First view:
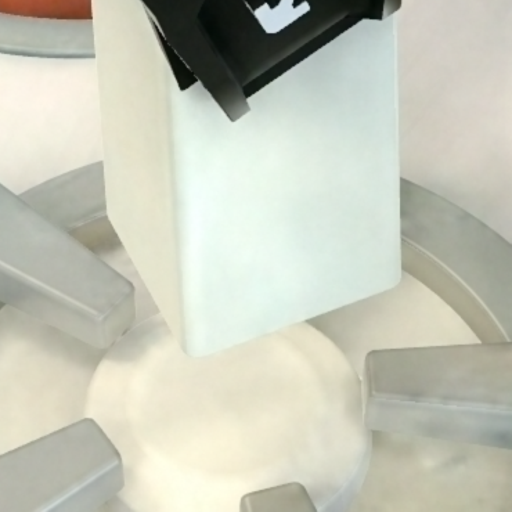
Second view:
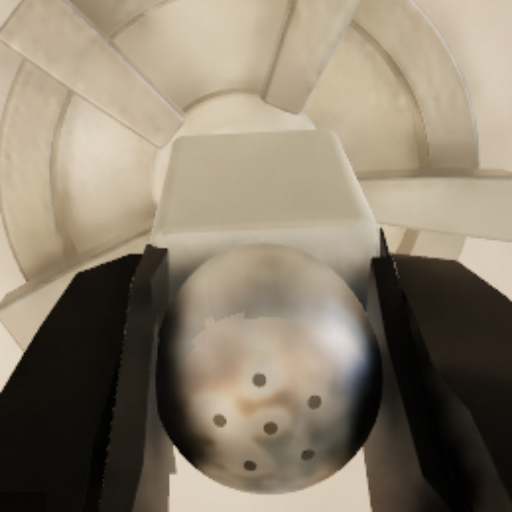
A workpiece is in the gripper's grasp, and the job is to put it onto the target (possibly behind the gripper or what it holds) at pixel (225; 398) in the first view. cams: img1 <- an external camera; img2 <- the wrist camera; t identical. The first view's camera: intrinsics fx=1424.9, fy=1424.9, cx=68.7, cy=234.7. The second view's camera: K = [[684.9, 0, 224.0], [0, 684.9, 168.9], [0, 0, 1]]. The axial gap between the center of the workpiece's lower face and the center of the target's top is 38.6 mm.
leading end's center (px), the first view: [248, 246]
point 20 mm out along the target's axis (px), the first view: [225, 326]
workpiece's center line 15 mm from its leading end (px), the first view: [245, 172]
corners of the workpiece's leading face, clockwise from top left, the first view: [102, 210], [300, 142], [407, 284], [188, 365]
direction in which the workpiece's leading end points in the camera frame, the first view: [0.12, 0.69, 0.71]
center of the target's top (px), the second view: [242, 185]
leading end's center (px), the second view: [257, 211]
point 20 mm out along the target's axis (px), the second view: [248, 204]
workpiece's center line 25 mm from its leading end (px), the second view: [261, 252]
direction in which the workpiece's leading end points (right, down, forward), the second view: [0.02, -0.22, 0.97]
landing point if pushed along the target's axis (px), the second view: [244, 173]
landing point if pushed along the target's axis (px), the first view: [244, 395]

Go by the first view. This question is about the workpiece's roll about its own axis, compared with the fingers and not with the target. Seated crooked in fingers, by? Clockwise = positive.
-2°

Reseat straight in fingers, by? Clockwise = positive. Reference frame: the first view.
+2°

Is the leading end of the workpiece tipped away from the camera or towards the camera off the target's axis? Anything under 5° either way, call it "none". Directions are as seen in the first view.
none

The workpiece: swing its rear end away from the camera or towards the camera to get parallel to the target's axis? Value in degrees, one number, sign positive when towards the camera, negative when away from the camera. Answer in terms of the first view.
3

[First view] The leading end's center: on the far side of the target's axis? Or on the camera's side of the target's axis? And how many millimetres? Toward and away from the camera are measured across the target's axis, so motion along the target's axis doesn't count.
0.8 mm to the far side

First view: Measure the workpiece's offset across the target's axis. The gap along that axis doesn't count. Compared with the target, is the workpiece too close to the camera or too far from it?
Too far

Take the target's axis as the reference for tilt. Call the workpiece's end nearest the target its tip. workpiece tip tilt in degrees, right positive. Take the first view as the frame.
3
